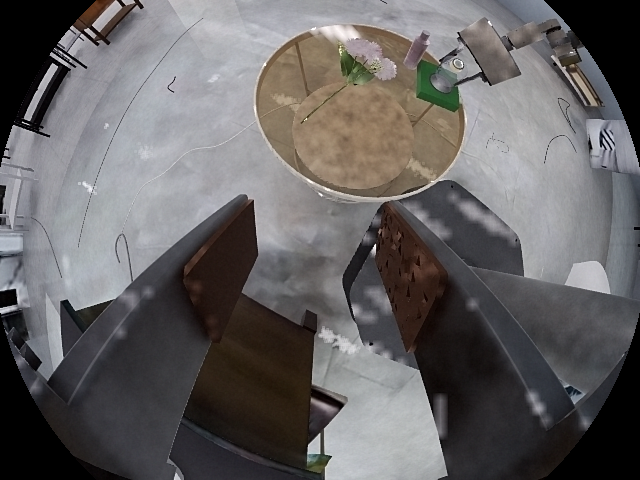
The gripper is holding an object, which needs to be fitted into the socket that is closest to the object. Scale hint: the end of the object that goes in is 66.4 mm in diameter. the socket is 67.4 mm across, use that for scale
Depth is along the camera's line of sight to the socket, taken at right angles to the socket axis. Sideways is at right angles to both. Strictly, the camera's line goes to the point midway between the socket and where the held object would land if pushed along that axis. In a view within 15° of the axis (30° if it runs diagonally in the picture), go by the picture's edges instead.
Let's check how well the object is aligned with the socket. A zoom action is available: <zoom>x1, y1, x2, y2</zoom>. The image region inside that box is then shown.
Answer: <zoom>380, 20, 480, 120</zoom>
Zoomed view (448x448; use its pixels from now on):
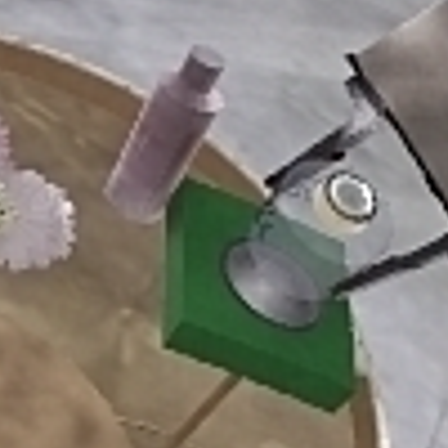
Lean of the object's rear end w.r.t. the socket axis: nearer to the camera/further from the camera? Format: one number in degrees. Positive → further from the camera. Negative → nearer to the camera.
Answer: -22
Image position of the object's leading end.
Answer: (298, 252)
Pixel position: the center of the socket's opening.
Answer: (274, 283)
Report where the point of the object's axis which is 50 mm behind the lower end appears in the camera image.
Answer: (324, 224)
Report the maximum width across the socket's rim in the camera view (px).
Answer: 109 px
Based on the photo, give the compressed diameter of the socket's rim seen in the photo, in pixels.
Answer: 62 px
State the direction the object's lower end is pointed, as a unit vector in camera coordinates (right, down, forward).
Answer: [0.20, -0.34, 0.92]
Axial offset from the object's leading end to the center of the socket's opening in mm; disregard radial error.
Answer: Hard to tell from this far: about 0 to 62 mm. A closer look would help.
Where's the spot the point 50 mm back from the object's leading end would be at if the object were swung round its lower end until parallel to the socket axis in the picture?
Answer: (335, 205)
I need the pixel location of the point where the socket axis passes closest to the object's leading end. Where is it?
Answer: (298, 252)
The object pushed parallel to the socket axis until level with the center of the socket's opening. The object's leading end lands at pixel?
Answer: (273, 283)
